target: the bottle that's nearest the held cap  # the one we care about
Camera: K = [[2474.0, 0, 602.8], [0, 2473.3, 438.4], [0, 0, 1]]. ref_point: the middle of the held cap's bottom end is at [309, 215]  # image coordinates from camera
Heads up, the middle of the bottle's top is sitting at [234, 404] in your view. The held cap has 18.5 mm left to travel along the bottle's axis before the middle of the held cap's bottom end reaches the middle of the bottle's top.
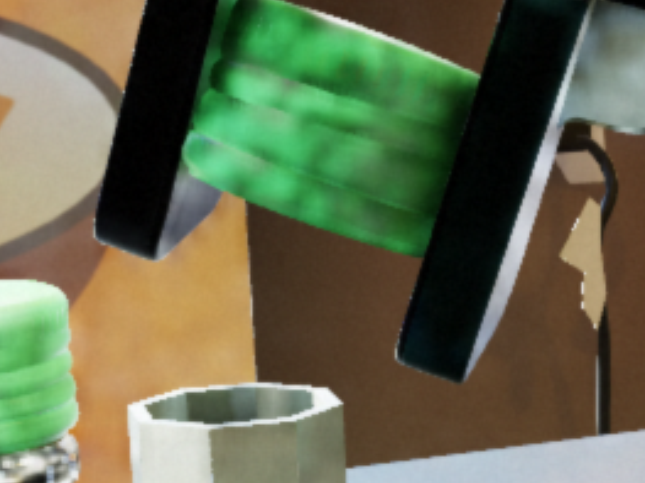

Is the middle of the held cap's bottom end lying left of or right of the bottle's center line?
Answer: right

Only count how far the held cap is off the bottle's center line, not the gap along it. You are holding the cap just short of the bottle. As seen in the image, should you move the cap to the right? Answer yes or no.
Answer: No

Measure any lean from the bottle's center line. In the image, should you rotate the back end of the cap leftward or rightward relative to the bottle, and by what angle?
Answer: Leftward, 22°

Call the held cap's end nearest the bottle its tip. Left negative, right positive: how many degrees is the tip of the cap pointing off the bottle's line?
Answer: -22°

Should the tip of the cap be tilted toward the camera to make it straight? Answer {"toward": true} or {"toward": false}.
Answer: {"toward": false}

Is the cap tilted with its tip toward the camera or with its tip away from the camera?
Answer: It's tilted 3° with its tip toward the camera.

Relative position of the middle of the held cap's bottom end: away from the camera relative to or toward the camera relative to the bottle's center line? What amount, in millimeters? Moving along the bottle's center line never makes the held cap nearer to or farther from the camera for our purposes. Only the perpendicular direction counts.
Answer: toward, 6 mm

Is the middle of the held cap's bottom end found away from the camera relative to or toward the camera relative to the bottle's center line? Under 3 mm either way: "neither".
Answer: toward
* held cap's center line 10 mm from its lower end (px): [346, 112]
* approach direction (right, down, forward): [0.03, 0.98, 0.22]
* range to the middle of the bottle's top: 23.7 cm
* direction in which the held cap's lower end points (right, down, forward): [-0.34, 0.93, 0.10]
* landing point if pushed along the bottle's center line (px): [319, 414]
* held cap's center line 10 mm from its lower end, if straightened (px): [303, 105]
